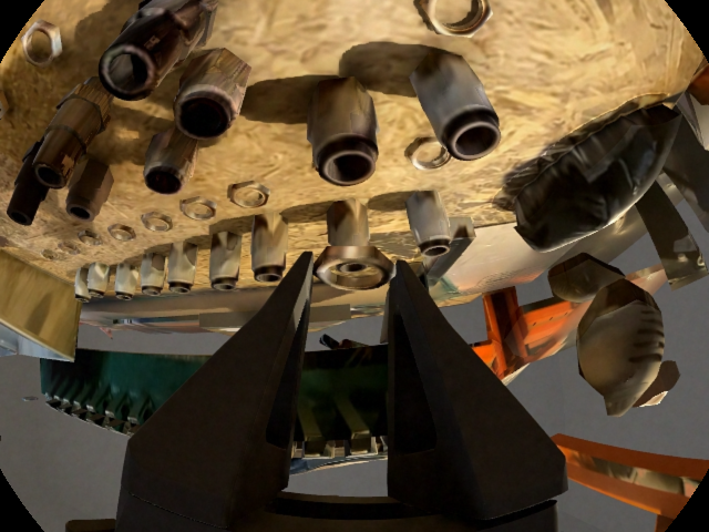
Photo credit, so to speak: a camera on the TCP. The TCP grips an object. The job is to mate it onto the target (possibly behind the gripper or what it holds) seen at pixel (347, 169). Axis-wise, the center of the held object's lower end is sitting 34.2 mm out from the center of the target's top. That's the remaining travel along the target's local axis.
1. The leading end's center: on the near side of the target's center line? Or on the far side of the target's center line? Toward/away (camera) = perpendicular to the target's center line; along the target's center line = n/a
Far side

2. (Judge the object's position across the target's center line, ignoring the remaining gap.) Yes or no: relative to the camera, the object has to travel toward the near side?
Yes

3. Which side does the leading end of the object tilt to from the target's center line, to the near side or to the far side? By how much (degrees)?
7.5° to the far side

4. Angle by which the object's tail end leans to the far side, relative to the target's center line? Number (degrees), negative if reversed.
-7.5

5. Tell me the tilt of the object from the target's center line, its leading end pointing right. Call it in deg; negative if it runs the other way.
8.2

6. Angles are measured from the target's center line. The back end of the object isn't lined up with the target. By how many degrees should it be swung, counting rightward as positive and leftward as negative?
+8.2°
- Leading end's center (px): (353, 265)
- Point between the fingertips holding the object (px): (353, 267)
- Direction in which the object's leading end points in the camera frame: [0.05, -0.89, 0.46]
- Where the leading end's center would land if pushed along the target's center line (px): (345, 184)
